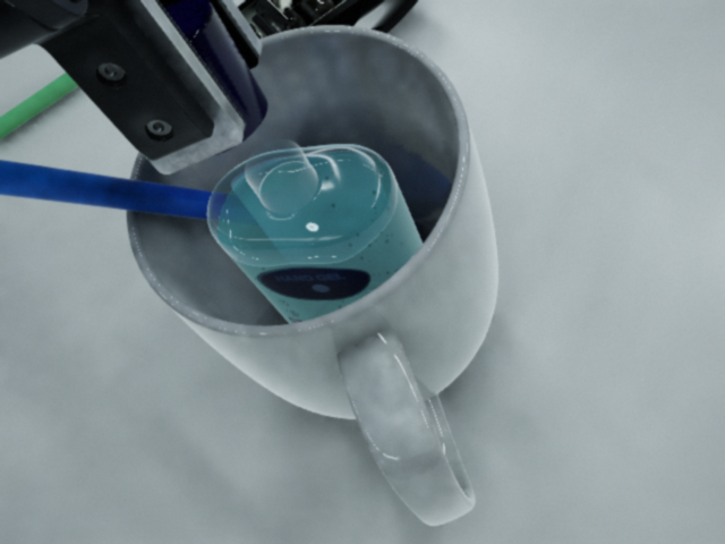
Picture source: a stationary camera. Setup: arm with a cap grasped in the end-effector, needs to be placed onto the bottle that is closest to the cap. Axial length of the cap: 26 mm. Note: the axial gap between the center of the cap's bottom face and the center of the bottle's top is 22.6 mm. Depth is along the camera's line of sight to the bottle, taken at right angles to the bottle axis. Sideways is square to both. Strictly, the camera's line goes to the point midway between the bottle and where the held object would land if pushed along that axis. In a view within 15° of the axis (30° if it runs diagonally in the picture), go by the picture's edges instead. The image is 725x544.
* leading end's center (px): (224, 123)
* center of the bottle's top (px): (288, 188)
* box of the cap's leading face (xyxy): [181, 90, 268, 158]
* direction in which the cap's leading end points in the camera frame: [0.38, 0.62, 0.68]
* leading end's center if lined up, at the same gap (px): (253, 134)
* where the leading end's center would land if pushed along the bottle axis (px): (261, 177)
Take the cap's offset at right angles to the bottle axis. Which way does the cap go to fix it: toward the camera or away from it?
Toward the camera, 7.6 mm.
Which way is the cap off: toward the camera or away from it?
Away from the camera, 7.6 mm.
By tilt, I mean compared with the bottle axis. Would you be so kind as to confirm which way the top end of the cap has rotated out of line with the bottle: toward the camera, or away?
Away
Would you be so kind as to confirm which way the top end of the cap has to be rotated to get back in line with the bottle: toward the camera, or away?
Toward
